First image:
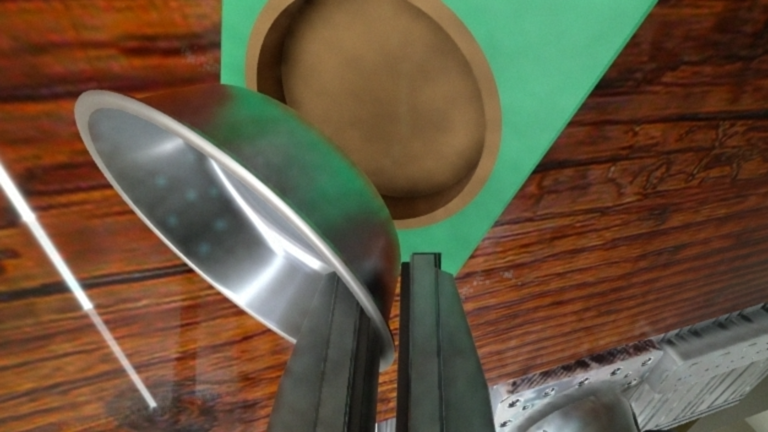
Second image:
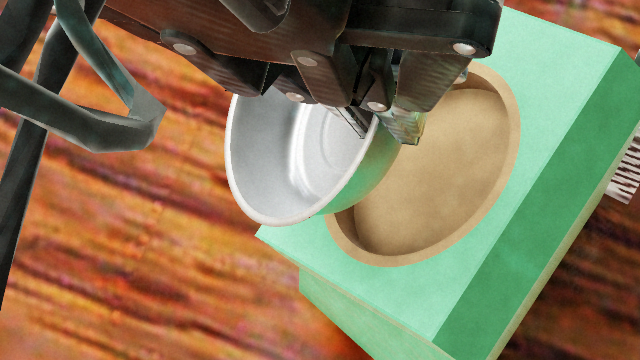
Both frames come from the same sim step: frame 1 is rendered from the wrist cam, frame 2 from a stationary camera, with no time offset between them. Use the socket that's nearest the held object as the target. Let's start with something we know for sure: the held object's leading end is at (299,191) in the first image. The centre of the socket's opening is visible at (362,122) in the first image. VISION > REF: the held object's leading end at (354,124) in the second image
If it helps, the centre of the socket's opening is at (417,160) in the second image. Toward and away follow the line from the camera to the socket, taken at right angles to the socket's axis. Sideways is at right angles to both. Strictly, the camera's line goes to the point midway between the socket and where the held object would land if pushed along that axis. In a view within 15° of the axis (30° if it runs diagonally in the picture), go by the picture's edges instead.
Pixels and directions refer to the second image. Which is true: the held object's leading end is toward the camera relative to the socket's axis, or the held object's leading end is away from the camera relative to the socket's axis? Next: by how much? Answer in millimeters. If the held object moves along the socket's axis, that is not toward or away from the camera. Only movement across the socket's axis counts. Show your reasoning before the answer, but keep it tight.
The second image: leading end at (354,124), socket at (417,160)
The first image: leading end at (299,191), socket at (362,122)
Let g be the gap along the axis, d the offset away from the second image's camera, and s the offset downward in the second image
s ≈ 4.3 mm
In the second image it looks 21.9 mm out along the axis: 0.71 g + 0.7 d = 21.9
In the first image it looks 0.3 mm across the axis (right is positive): -0.98 d + 0.2 s = 0.3
Solving: g = 30.3 mm, d = 0.6 mm
Answer: Away, 0.6 mm
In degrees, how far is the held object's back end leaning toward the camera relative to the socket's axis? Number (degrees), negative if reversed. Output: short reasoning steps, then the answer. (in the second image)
If it were straight, the held object would be seen about 48° from end-on
It's seen about 53° from end-on
Its back end leans 53 - 48 = 5° away from the camera, so its leading end points toward the camera
Answer: -5
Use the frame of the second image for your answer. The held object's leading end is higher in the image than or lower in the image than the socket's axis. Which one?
Lower
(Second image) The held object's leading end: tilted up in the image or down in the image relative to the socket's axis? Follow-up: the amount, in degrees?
Up, 15°
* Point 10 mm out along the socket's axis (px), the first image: (346,139)
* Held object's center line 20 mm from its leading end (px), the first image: (238,254)
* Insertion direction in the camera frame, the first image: [0.37, -0.59, 0.71]
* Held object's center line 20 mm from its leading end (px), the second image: (305,105)
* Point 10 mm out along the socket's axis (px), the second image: (400,145)
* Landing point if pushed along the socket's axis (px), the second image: (408,169)
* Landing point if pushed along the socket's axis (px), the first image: (354,132)
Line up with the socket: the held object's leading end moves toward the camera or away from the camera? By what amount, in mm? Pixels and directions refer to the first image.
Toward, 4.3 mm
